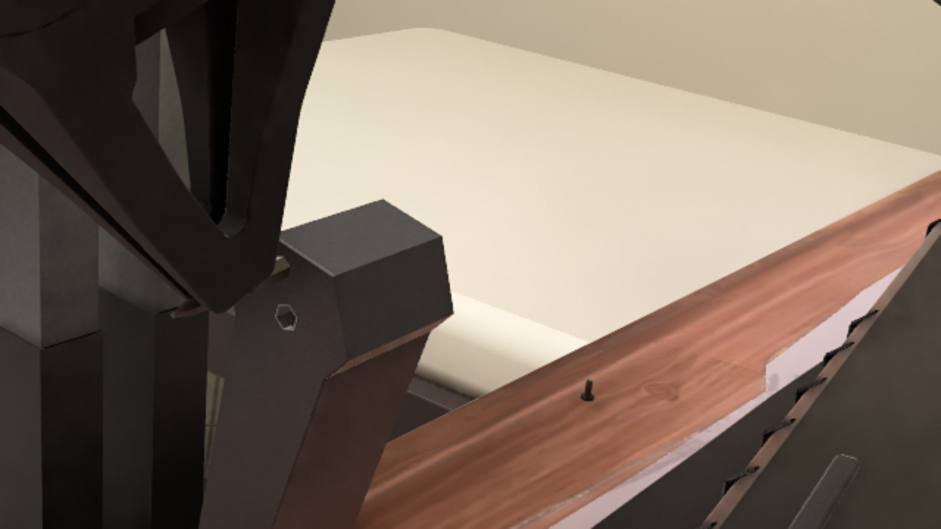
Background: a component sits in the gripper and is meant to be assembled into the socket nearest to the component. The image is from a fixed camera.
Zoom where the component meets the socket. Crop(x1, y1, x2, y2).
crop(160, 170, 370, 380)
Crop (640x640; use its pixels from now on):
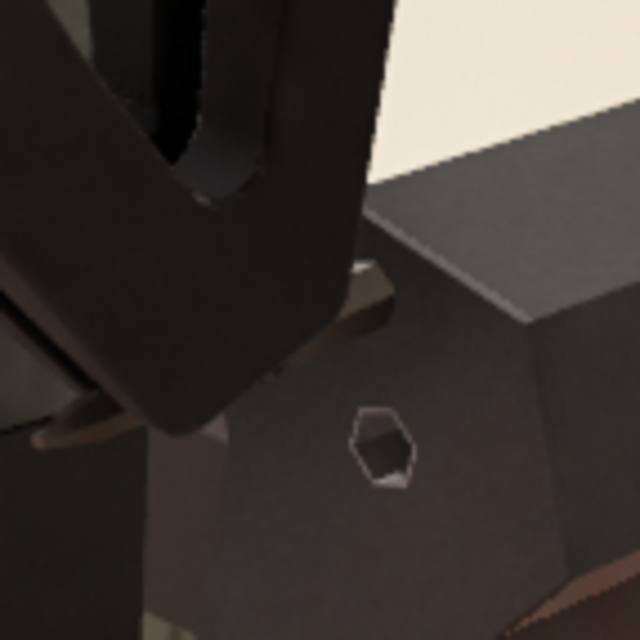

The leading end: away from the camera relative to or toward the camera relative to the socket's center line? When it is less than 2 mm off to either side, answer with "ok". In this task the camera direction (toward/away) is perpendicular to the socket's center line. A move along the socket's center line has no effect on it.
Toward

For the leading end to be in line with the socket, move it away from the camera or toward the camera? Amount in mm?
Away, 7.0 mm

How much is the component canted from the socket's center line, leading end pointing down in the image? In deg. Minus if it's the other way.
-4

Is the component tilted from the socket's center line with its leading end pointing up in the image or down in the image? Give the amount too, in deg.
Up, 4°

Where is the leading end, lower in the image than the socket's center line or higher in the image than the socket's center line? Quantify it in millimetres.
Higher, 9.3 mm

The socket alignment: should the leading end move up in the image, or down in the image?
Down
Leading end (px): (370, 293)
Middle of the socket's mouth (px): (382, 447)
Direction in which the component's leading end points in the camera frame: [0.56, -0.30, 0.77]
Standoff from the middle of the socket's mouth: 3.0 mm
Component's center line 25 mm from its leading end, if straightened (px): (66, 398)
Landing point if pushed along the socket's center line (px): (403, 281)
